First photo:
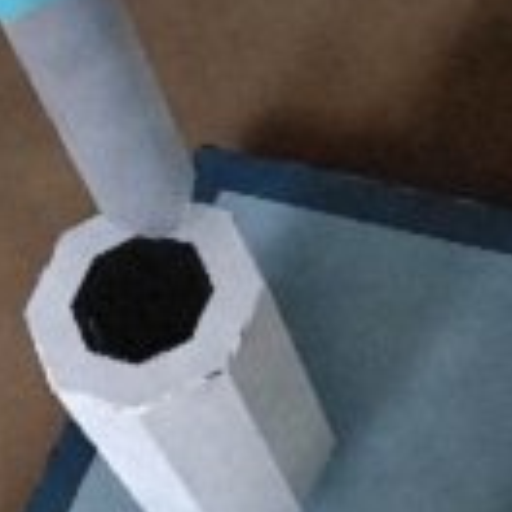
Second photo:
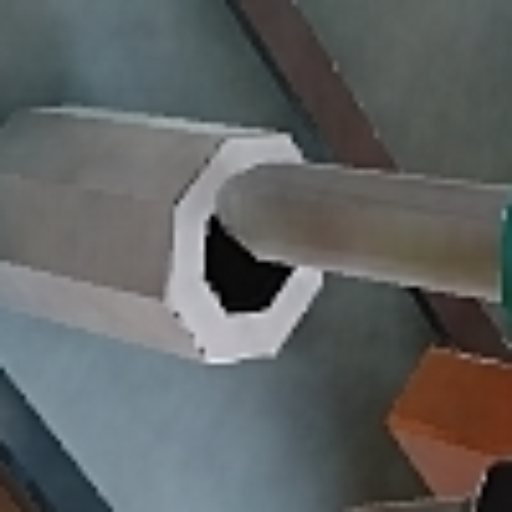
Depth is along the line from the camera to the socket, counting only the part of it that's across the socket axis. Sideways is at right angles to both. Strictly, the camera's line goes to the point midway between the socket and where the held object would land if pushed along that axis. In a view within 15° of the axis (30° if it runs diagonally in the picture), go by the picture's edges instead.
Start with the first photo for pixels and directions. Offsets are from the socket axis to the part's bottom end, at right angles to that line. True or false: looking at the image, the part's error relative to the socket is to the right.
True
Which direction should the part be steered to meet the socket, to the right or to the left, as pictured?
It should be steered to the left.
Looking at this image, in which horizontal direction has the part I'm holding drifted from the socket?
To the right.
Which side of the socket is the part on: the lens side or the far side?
the far side
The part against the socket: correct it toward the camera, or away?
toward the camera
